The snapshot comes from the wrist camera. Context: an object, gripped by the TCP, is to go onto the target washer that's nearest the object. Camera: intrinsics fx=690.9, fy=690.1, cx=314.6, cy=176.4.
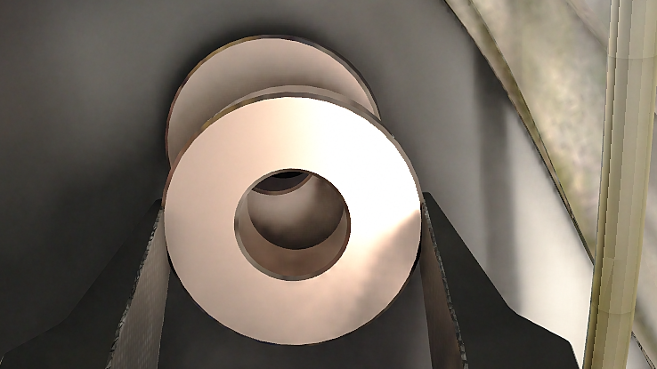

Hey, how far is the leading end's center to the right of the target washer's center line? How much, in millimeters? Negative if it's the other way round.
5.2
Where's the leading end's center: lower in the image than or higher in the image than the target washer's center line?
Lower
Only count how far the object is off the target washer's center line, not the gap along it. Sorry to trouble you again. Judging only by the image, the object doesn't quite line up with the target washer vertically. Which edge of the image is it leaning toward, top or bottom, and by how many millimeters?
Bottom, 8.2 mm
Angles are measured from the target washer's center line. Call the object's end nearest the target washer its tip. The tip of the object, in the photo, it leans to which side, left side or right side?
left
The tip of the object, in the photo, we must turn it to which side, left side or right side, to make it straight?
right
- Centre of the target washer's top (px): (272, 147)
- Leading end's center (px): (295, 203)
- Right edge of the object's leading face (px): (413, 203)
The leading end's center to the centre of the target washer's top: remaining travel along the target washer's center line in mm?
Unclear when looking along the axis: probably 5 to 18 mm. A side view would settle it.
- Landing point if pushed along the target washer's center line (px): (301, 192)
